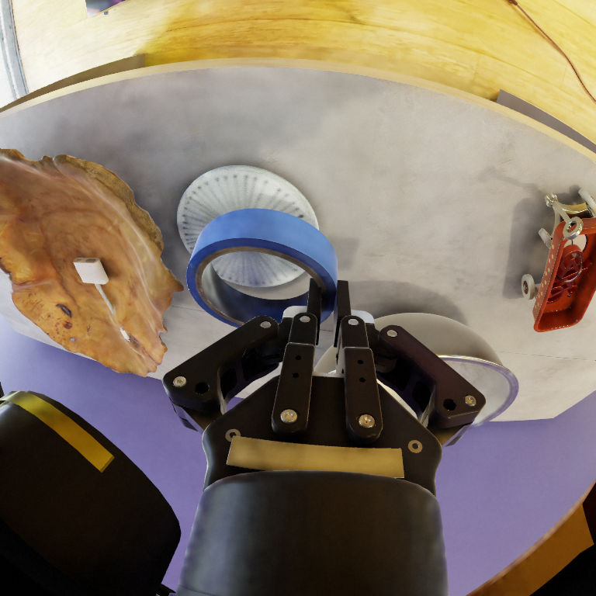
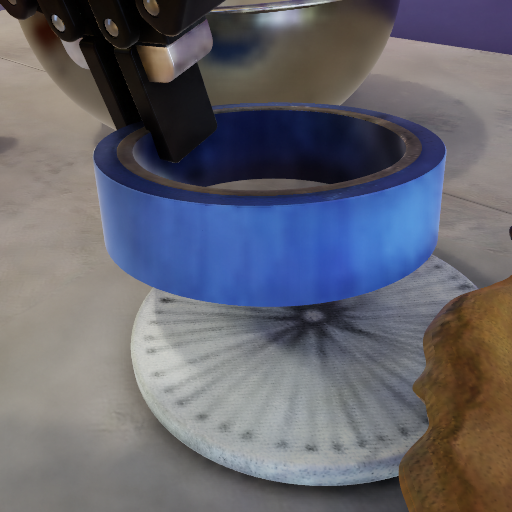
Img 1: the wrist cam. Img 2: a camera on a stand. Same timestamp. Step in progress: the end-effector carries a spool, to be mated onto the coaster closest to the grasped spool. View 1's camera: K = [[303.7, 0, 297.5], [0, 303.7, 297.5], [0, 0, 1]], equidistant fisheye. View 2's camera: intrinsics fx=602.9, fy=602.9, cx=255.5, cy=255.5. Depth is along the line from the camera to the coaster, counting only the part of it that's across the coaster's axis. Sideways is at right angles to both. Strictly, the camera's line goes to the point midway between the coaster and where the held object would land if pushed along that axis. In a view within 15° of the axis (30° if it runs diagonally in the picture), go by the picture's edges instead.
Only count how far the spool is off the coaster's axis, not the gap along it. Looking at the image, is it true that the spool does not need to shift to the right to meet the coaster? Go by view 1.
Yes

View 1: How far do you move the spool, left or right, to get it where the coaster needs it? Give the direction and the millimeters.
20 mm left

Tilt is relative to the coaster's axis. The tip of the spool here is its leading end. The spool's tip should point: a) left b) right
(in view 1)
b

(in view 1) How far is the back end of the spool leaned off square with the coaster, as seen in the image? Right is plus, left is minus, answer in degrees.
5°

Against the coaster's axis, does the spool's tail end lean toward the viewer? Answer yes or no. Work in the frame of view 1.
No

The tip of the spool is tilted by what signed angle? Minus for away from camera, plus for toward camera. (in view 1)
+4°

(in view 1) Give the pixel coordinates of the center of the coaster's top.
(243, 236)

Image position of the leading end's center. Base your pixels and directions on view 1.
(265, 266)

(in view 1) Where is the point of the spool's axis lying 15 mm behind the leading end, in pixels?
(261, 283)

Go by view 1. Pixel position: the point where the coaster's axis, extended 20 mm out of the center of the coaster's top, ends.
(235, 255)

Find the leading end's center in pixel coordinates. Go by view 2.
(270, 222)

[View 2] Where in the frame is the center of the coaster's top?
(313, 316)

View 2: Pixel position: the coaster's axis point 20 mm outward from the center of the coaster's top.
(314, 257)

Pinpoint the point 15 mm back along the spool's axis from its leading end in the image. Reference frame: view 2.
(269, 173)

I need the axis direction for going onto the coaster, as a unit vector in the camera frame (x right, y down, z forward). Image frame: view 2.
[0.04, 0.84, 0.54]

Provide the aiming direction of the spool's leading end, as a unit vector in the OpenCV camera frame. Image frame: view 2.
[0.02, 0.89, 0.45]

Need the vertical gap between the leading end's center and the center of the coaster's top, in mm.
22

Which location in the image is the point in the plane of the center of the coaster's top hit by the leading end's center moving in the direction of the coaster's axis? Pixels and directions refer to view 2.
(271, 283)

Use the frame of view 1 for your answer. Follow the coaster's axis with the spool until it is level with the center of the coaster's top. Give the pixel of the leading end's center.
(271, 245)

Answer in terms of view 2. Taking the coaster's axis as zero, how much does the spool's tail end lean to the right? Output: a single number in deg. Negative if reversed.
1
